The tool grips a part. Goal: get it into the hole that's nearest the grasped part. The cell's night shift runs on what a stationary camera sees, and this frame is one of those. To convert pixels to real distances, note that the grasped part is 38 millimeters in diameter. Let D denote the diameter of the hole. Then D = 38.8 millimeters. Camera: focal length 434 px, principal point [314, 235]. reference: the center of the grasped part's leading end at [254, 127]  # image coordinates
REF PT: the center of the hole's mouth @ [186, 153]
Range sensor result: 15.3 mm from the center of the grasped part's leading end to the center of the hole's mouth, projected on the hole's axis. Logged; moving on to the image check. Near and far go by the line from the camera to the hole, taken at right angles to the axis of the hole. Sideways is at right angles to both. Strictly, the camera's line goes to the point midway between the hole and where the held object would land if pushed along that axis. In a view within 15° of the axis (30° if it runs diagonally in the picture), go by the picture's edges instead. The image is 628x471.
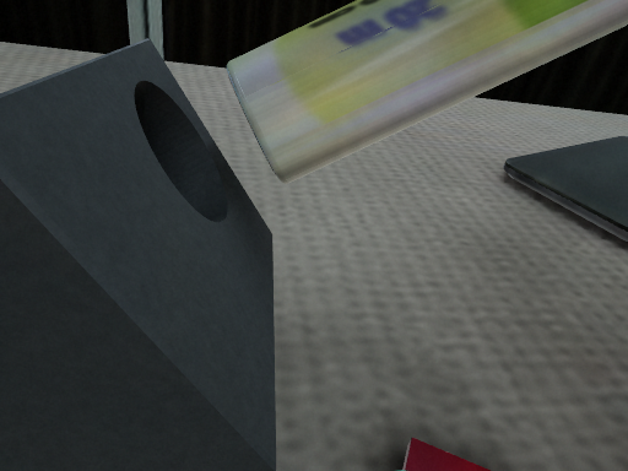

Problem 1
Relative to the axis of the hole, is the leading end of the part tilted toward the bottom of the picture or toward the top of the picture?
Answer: up

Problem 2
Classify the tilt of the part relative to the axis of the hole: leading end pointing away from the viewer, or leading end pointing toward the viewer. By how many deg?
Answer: 6° toward

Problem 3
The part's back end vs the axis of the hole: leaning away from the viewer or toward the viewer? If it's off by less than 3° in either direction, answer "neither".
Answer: away

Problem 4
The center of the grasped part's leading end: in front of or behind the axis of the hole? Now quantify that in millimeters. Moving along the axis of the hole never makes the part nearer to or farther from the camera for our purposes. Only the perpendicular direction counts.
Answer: 20 mm behind

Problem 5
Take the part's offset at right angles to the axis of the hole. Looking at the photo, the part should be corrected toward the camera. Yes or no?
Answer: Yes

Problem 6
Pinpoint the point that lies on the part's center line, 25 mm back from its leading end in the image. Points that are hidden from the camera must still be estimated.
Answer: [331, 91]

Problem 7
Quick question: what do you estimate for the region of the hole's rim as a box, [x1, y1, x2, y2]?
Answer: [134, 80, 227, 222]

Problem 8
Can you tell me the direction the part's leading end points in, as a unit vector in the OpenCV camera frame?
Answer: [-0.91, 0.42, 0.03]

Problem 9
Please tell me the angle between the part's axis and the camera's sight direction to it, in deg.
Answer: 87

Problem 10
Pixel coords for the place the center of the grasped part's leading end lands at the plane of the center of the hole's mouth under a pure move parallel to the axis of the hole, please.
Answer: [209, 150]

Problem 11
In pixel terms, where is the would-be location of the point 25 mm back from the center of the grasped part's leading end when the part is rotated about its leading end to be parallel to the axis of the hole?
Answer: [330, 87]
